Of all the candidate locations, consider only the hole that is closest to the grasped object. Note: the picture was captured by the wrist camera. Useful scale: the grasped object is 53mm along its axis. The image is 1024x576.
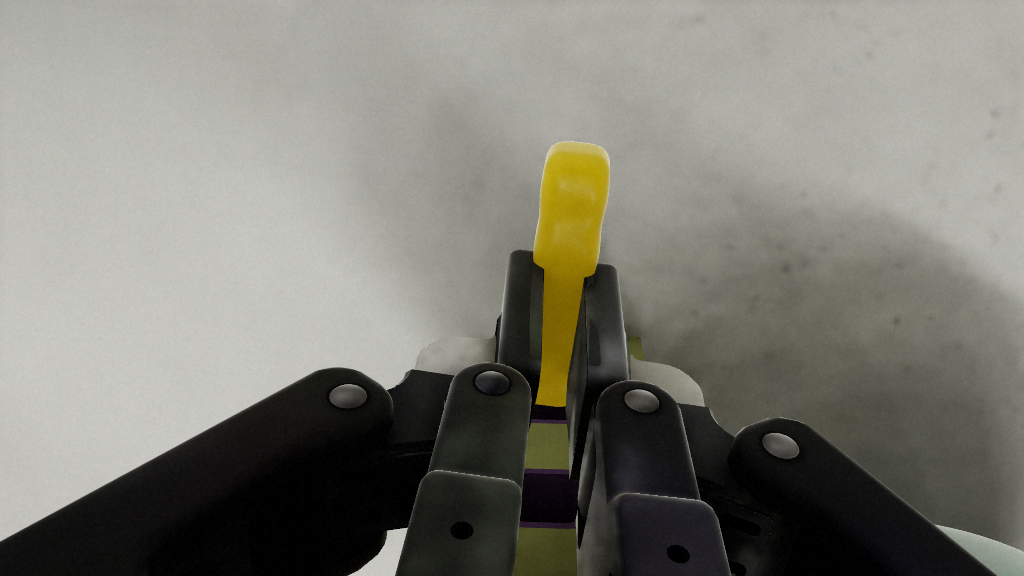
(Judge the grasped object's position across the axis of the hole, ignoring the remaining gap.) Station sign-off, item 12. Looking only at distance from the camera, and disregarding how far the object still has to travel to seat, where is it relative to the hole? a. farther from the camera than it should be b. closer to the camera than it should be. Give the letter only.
a

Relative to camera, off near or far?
Far

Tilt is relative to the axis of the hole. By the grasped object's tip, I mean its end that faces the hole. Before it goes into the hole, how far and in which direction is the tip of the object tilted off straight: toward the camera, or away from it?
9.4° away from the camera

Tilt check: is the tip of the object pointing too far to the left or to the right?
left

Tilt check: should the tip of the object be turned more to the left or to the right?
right

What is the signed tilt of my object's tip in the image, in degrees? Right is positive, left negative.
-6.2°
